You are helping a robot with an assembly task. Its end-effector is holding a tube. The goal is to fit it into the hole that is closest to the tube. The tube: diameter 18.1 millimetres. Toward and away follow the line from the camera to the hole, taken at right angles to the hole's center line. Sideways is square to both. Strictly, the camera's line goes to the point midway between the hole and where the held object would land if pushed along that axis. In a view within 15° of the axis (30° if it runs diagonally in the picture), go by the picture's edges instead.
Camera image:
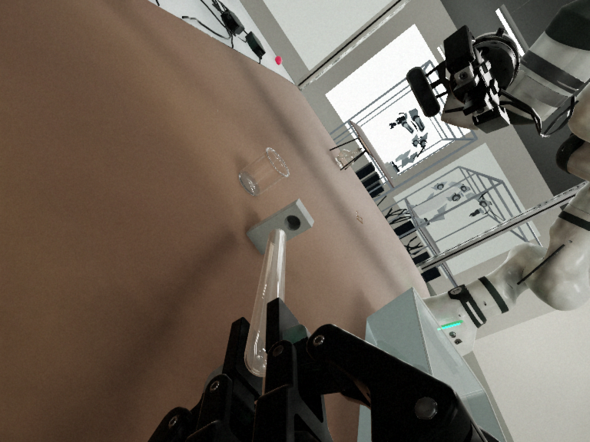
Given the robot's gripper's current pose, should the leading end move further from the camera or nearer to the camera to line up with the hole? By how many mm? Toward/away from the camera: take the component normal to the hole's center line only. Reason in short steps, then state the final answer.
Leading end at [277, 237], hole at [292, 223]
Gap along the axis ≈ 52.6 mm
Pushed straight in, it lands at [288, 218]
Its miss has a component of 1.6 px nearer to the camera
Scale that way ≈ 0.79 px/mm
Offset = 1.6 / 0.79 = 2.0 mm
=> further, 2.0 mm
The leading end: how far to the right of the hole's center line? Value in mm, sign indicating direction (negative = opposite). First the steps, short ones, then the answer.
Leading end at [277, 237], hole at [292, 223]
Gap along the axis ≈ 52.6 mm
Pushed straight in, it lands at [288, 218]
Its miss has a component of 5.7 px to the left
Scale that way ≈ 0.86 px/mm
Offset = 5.7 / 0.86 = 6.6 mm
=> -6.6
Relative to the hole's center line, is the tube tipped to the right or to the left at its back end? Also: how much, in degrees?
right, 8°
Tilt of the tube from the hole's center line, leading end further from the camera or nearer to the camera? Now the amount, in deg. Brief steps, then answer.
If it were straight, the tube would be seen about 28° from end-on
It's seen about 19° from end-on
Its back end leans 28 - 19 = 9° nearer to the camera, so its leading end points further from the camera
=> further, 9°
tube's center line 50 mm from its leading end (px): [275, 256]
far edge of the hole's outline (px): [288, 229]
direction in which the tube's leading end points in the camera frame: [-0.02, -0.28, 0.96]
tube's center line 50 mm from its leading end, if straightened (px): [263, 260]
